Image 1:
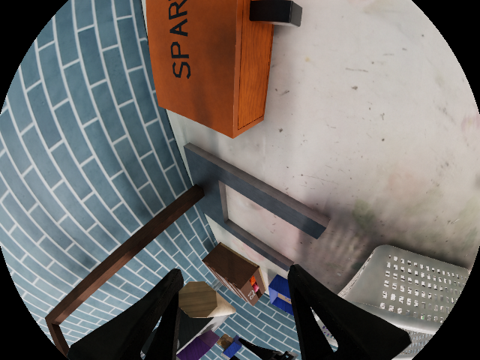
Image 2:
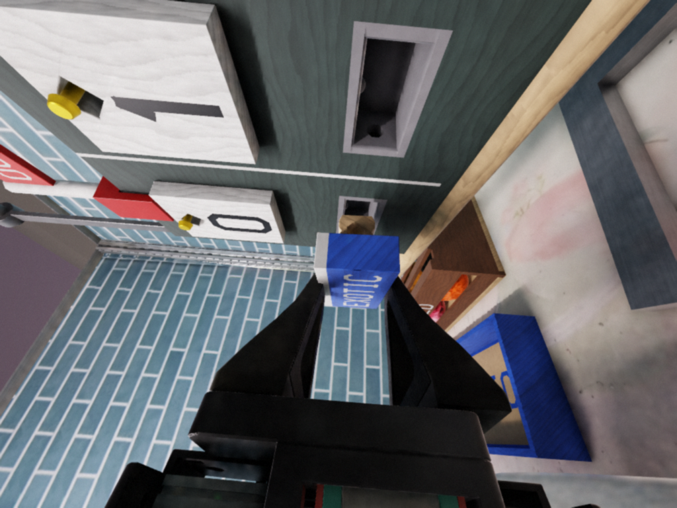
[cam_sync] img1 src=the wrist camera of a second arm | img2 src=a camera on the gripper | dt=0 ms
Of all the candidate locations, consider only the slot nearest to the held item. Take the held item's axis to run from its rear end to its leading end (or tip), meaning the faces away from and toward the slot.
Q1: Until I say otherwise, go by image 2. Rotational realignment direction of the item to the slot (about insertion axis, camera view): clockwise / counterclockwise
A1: clockwise
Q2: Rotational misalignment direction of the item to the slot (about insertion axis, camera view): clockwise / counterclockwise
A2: counterclockwise
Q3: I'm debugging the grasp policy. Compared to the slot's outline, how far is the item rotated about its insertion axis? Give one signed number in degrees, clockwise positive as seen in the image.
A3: -3.4°
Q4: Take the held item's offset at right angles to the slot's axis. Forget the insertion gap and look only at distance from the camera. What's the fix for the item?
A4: Move it away from the camera.
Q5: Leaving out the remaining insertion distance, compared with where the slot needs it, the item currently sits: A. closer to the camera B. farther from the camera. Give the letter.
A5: A
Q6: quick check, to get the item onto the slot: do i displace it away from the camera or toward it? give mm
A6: away from the camera, 18.0 mm
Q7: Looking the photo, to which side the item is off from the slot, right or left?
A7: Left
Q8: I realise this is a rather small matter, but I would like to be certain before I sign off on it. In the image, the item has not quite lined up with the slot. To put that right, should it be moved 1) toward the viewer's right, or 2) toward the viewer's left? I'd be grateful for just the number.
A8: 1
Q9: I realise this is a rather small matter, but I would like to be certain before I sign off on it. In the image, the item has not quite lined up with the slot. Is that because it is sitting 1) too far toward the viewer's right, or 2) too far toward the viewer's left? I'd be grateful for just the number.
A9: 2
